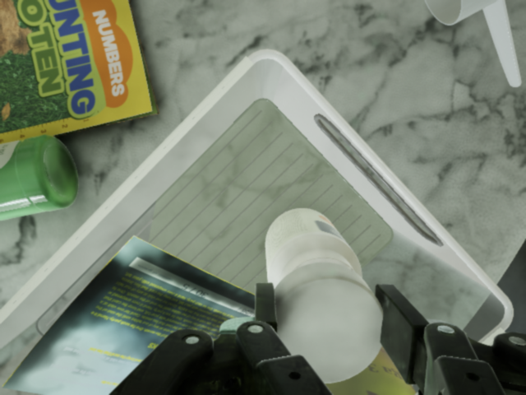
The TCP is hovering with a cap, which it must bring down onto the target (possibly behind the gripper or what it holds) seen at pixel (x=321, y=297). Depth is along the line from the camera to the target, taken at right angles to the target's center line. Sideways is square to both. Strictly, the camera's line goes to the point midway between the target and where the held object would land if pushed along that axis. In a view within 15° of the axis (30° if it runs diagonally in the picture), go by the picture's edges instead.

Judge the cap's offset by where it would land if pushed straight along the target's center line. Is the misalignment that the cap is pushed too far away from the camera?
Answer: No
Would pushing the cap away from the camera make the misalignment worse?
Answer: No
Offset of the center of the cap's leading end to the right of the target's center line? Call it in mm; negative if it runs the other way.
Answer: -3.0
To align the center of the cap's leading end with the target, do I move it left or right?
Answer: right
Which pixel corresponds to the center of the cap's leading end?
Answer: (320, 313)
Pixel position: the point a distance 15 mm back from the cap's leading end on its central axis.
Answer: (327, 331)
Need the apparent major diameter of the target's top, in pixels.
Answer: 84 px
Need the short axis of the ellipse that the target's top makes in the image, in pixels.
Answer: 77 px
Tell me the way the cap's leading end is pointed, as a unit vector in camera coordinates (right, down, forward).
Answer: [-0.03, -0.19, 0.98]
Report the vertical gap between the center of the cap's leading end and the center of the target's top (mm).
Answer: 20.7 mm
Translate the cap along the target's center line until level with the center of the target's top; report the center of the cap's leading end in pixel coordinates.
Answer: (313, 293)
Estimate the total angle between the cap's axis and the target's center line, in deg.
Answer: 1 degree
